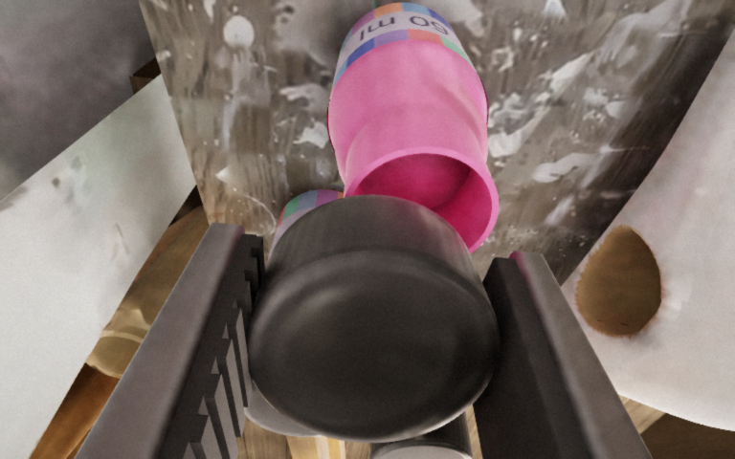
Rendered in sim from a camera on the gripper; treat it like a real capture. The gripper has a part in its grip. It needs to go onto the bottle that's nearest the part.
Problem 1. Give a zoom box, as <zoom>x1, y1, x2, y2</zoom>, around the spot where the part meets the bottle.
<zoom>220, 39, 640, 459</zoom>
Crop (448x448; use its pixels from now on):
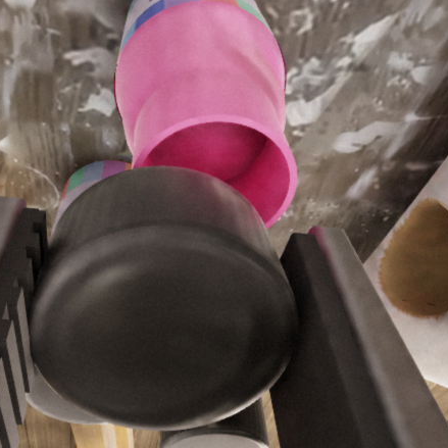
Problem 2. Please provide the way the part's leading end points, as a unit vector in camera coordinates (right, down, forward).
[-0.01, -0.46, 0.89]
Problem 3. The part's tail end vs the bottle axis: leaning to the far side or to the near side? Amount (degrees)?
12 deg to the near side
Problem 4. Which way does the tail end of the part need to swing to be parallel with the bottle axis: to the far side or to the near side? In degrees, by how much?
12 deg to the far side
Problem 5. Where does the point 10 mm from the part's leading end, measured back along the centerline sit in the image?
(161, 308)
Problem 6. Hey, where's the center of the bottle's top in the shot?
(212, 189)
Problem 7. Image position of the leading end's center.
(160, 266)
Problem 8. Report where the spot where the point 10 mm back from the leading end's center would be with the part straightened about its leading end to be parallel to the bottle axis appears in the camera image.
(159, 318)
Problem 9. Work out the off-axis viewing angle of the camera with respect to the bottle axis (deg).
38
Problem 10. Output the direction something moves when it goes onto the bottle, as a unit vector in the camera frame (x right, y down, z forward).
[0.01, -0.64, 0.77]
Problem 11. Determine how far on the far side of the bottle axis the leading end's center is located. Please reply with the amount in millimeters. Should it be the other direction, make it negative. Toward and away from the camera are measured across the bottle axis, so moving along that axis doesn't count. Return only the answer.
6.9
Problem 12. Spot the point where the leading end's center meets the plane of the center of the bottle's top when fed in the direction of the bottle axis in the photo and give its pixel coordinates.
(160, 222)
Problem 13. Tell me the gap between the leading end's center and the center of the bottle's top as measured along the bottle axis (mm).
10.6
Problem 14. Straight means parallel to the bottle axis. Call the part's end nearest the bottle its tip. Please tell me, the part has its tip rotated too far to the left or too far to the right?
Too far to the left.
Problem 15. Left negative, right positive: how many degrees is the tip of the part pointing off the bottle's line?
-2°
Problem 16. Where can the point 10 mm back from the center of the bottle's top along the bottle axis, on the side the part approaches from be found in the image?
(218, 229)
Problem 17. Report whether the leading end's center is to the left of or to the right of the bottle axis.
Left
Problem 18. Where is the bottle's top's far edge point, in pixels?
(213, 248)
